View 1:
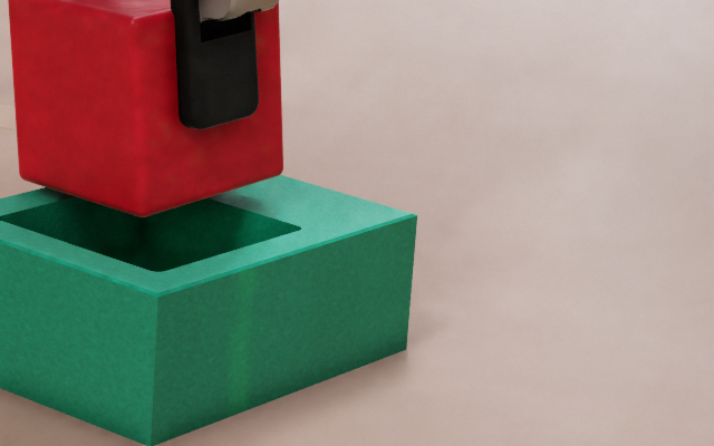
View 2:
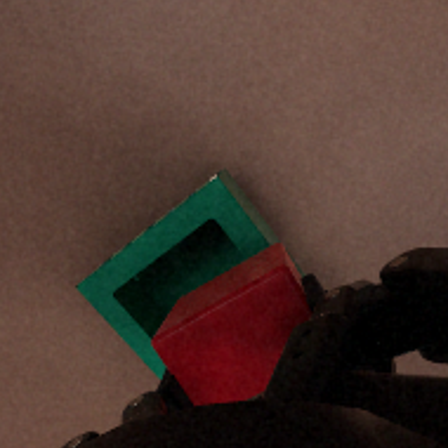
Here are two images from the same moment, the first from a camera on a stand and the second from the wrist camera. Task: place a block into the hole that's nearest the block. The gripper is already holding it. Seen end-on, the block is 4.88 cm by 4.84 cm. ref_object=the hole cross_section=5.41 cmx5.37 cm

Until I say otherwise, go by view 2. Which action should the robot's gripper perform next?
Swing the block's tail end 5° to the far side, pivoting on its leading end. Roll it 6° counterclockwise, as seen from its tail end. Shift the block 24 mm left. Then slide it straight in.
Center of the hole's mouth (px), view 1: (150, 223)
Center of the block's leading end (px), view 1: (151, 178)
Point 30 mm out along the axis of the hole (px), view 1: (156, 104)
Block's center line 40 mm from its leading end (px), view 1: (144, 24)
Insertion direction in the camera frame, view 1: [-0.07, 0.95, 0.29]
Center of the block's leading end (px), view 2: (257, 319)
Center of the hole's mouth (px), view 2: (202, 306)
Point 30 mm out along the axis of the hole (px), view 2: (191, 336)
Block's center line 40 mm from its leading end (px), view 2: (256, 357)
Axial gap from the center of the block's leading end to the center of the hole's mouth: 4 mm
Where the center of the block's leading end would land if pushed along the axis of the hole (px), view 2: (257, 315)
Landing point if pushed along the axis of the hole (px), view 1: (150, 195)
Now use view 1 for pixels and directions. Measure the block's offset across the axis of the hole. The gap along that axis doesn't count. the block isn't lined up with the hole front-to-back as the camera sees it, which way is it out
back, away from the camera
